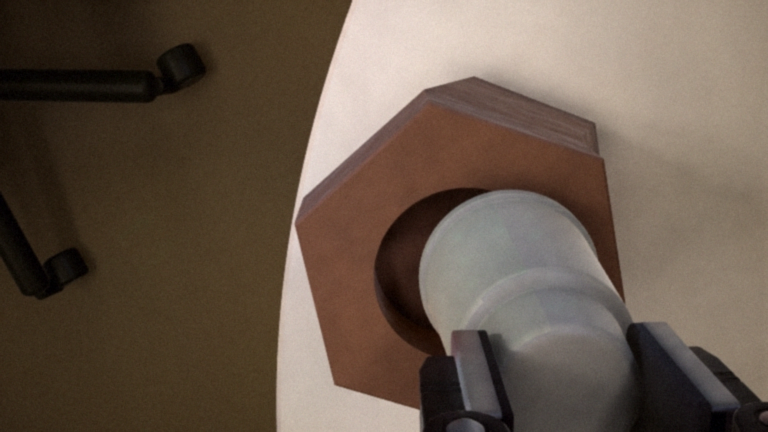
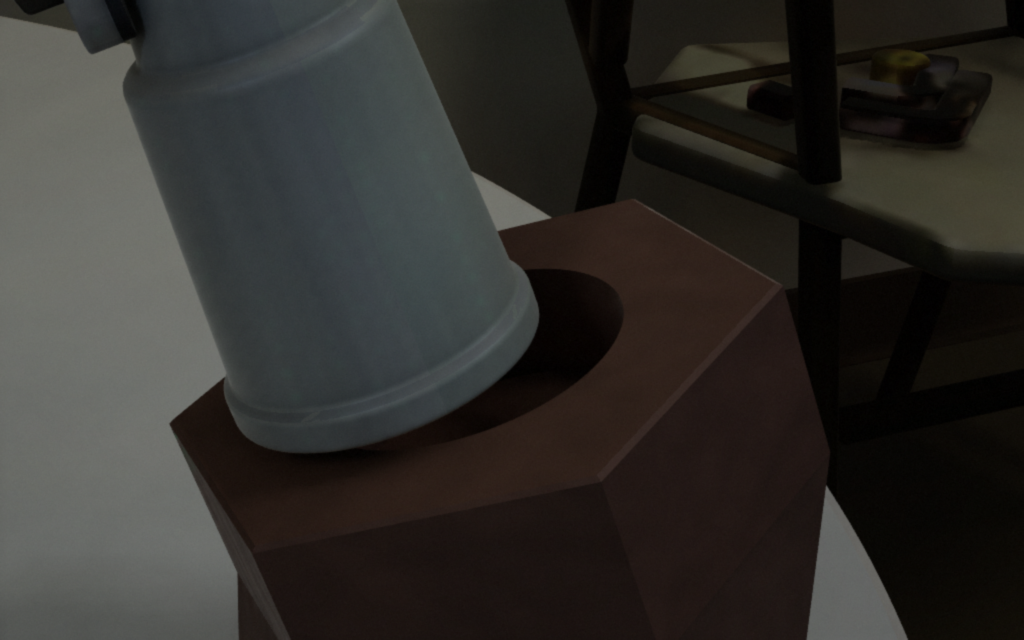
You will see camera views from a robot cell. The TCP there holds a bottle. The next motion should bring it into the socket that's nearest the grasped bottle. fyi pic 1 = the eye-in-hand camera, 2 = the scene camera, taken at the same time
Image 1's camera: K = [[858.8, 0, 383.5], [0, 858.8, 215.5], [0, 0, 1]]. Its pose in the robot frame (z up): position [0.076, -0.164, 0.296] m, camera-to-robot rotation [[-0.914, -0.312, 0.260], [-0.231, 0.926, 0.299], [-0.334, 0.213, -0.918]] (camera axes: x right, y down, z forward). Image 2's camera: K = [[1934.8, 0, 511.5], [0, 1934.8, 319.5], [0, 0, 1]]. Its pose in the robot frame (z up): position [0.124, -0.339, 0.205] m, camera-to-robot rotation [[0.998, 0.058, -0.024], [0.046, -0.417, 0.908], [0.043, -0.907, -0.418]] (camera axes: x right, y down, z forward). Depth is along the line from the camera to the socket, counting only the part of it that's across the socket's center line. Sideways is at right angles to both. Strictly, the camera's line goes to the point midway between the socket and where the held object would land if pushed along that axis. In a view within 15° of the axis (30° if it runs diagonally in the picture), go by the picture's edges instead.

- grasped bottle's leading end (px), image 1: (506, 274)
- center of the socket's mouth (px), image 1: (464, 276)
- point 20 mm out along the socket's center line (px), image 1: (473, 303)
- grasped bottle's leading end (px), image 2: (387, 362)
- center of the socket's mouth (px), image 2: (462, 354)
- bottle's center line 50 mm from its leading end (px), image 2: (259, 46)
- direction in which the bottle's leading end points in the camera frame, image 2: [0.31, 0.85, 0.43]
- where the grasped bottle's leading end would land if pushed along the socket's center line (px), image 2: (396, 384)
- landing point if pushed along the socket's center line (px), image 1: (504, 270)

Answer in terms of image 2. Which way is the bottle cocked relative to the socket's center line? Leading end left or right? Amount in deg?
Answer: 0°

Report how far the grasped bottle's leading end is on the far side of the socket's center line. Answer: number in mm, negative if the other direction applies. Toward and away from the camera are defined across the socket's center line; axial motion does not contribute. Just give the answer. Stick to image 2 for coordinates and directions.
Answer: -1.7

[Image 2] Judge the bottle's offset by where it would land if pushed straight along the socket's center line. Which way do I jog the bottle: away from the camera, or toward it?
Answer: away
